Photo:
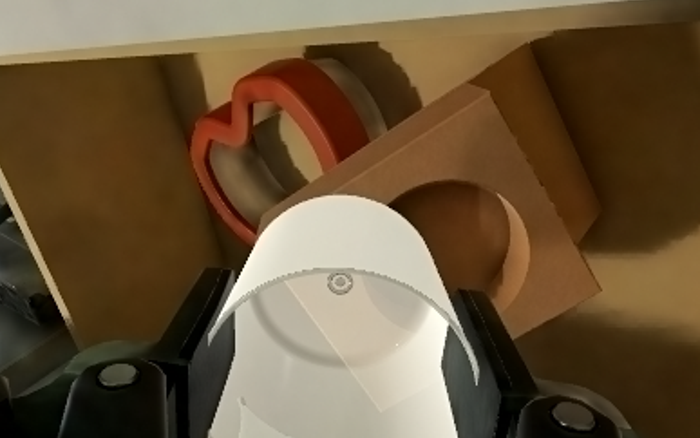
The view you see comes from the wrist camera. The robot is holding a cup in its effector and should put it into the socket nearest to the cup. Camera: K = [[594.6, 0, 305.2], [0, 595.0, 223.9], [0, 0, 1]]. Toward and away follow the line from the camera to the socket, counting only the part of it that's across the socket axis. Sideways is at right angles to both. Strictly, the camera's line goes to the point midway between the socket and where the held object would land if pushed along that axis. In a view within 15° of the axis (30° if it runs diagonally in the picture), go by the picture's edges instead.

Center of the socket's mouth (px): [444, 261]
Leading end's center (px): [340, 281]
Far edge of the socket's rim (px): [467, 332]
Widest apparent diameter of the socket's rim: 171 px
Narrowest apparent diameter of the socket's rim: 154 px
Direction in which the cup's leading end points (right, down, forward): [0.07, -0.31, 0.95]
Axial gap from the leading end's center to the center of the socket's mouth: 23.9 mm
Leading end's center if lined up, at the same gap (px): [465, 298]
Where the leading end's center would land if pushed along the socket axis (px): [336, 247]
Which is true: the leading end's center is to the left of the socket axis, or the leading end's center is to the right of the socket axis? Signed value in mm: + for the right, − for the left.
-27.1
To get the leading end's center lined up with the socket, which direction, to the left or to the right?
Right
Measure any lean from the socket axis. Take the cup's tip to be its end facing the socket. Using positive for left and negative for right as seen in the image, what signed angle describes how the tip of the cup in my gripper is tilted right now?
-3.2°
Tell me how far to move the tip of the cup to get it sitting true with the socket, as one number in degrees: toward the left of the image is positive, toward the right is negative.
3.2°
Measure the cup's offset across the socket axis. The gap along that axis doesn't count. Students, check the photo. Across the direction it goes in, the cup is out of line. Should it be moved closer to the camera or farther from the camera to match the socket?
Farther
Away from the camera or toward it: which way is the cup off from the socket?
toward
